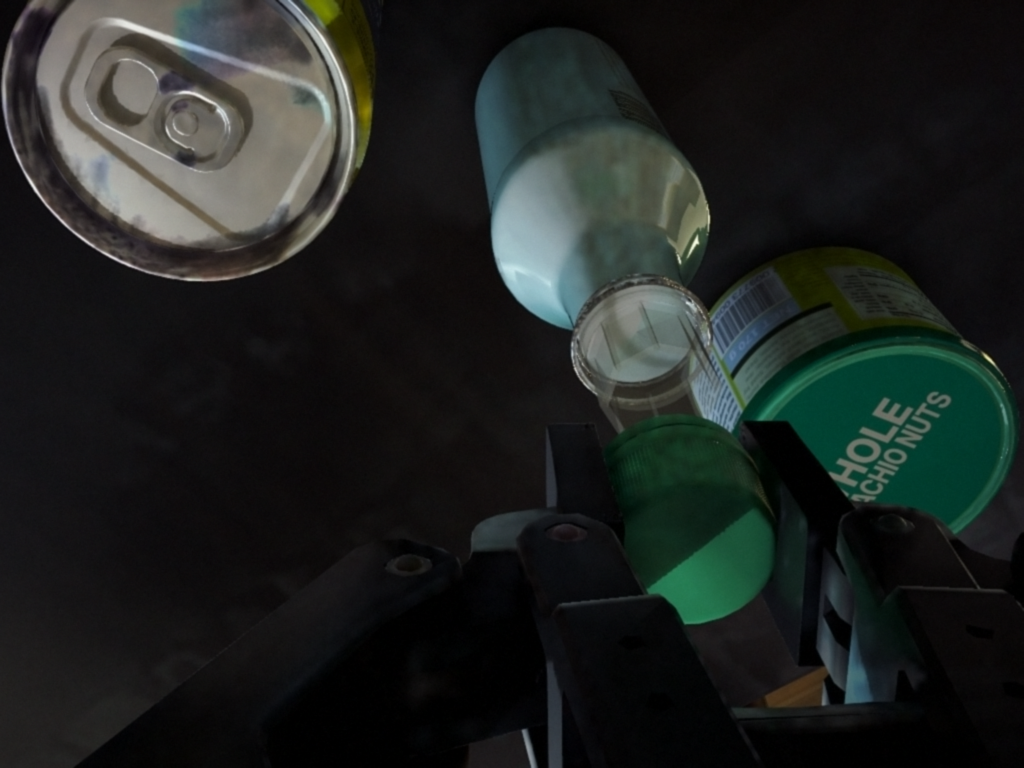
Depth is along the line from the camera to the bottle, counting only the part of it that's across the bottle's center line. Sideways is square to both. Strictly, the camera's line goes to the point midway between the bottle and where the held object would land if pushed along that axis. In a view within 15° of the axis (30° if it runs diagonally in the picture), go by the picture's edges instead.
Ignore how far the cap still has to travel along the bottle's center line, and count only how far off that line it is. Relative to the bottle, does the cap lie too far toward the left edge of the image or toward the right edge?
It lies too far toward the left edge.
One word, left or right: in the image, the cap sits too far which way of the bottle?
left
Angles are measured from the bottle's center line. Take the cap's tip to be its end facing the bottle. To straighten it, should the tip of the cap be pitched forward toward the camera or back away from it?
The tip should be pitched forward toward the camera.
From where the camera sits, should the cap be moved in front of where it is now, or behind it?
in front
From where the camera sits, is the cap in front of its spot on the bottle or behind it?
behind
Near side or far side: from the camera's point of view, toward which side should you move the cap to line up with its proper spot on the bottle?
Near side
